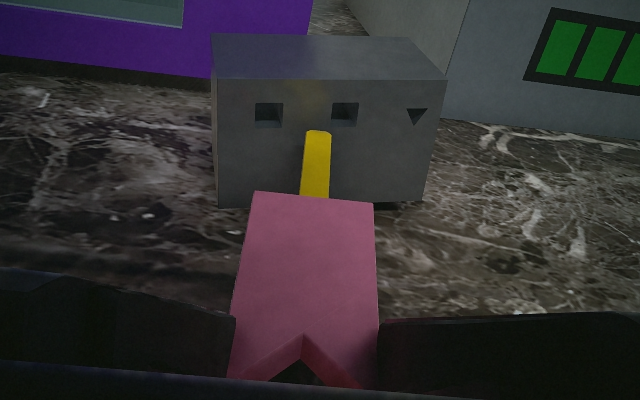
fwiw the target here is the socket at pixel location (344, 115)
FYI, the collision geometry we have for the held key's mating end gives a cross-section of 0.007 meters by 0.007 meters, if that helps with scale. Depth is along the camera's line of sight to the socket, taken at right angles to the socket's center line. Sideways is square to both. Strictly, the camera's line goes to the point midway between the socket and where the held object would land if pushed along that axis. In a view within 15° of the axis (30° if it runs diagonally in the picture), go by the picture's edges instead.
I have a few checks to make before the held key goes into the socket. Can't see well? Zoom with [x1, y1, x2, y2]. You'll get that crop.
[230, 60, 370, 200]
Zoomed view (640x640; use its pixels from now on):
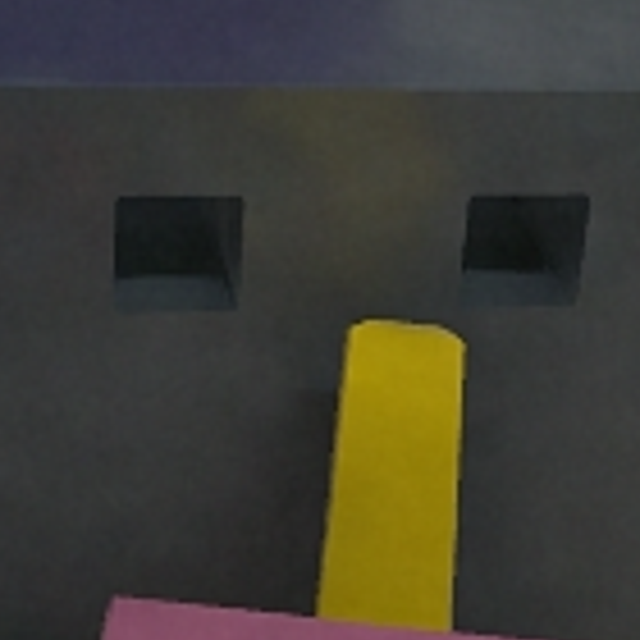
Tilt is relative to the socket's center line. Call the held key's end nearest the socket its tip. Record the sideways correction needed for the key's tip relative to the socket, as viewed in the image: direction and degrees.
Left, 14°
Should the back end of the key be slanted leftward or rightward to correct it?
It should be slanted rightward.
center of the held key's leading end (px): [402, 354]
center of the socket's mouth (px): [523, 252]
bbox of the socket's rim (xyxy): [456, 194, 591, 309]
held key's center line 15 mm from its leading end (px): [390, 498]
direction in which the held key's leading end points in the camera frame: [0.04, -0.63, 0.78]
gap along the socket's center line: 6 mm
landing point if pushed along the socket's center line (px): [383, 309]
